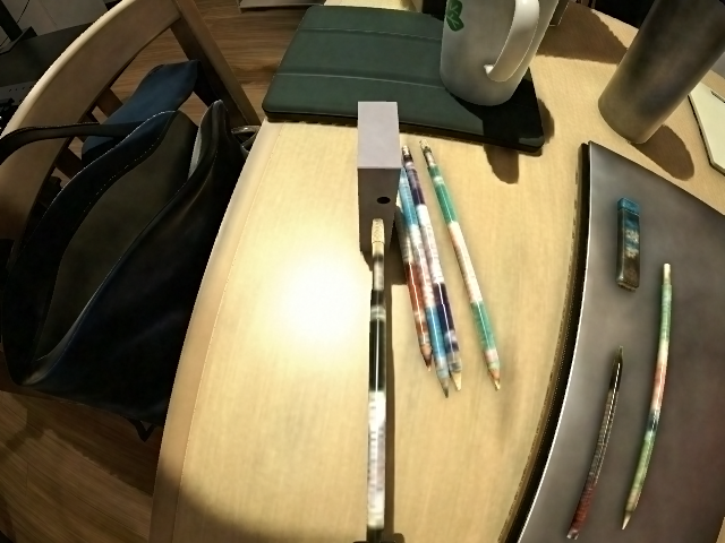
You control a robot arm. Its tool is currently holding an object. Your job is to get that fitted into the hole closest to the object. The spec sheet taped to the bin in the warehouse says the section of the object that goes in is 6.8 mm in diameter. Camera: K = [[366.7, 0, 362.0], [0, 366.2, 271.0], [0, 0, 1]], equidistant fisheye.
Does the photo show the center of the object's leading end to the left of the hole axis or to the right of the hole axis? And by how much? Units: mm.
left, 3.2 mm
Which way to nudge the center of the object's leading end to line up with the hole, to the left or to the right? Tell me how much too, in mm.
right, 3.2 mm
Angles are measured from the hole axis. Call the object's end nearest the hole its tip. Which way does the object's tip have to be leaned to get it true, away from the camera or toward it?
Toward
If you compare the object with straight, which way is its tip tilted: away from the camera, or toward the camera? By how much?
Away from the camera, 7 degrees
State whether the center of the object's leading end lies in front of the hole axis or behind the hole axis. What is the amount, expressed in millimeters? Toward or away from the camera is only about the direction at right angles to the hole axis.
behind, 8.9 mm
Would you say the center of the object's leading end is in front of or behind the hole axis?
behind
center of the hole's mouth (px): (383, 200)
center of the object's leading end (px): (377, 220)
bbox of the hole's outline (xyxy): [376, 196, 390, 203]
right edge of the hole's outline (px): (390, 200)
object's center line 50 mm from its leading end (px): (377, 306)
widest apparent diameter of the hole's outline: 14 px
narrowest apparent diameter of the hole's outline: 7 px
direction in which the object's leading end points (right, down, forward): [0.02, -0.89, 0.45]
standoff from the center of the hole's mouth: 7.3 mm
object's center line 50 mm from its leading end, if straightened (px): (379, 310)
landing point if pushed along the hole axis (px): (377, 208)
